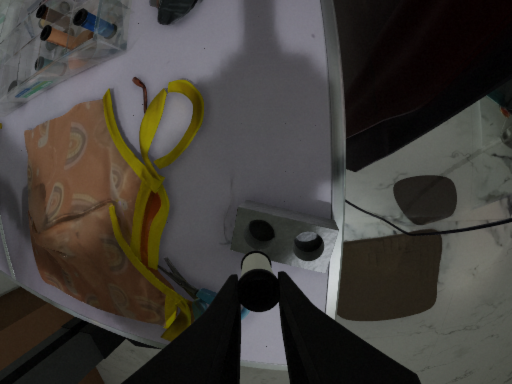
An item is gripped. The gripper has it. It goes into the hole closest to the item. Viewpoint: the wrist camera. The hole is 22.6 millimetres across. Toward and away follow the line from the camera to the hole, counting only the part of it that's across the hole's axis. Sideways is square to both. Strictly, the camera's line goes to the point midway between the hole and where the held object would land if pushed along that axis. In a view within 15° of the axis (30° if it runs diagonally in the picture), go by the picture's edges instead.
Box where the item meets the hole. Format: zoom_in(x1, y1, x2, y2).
zoom_in(180, 190, 340, 350)
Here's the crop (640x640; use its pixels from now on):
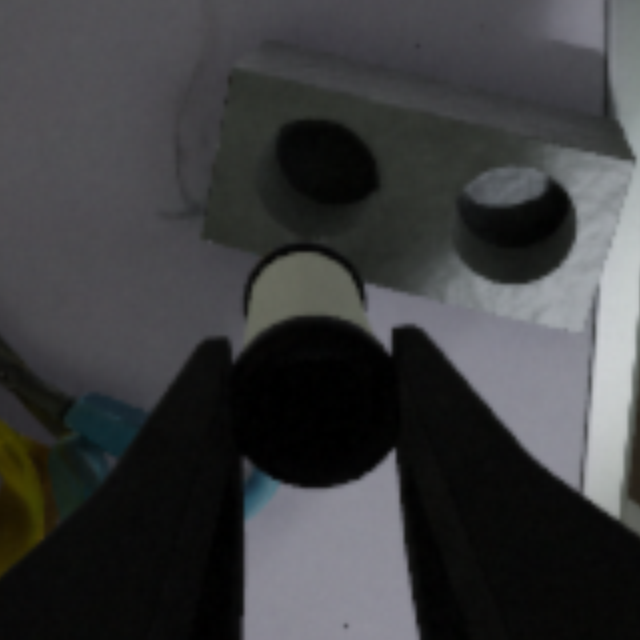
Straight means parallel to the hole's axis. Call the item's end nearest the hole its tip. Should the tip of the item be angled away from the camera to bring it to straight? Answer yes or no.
no
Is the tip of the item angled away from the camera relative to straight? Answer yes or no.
yes
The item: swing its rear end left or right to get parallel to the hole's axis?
left
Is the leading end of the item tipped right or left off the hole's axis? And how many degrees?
left, 4 deg
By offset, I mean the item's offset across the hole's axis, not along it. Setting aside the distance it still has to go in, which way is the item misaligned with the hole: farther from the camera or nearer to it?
Farther
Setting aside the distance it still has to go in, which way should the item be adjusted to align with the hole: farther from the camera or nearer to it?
Nearer
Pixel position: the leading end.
[304, 298]
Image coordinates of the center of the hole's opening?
[316, 179]
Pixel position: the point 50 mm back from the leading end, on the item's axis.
[301, 396]
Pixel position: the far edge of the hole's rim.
[289, 230]
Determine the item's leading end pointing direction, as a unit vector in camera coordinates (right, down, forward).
[0.01, 0.07, 1.00]
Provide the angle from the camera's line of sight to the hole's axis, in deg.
21 deg
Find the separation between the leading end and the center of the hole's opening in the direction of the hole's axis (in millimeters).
28 mm
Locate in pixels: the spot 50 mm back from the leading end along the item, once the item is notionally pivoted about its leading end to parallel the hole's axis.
[215, 479]
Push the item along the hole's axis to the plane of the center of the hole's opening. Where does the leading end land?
[334, 235]
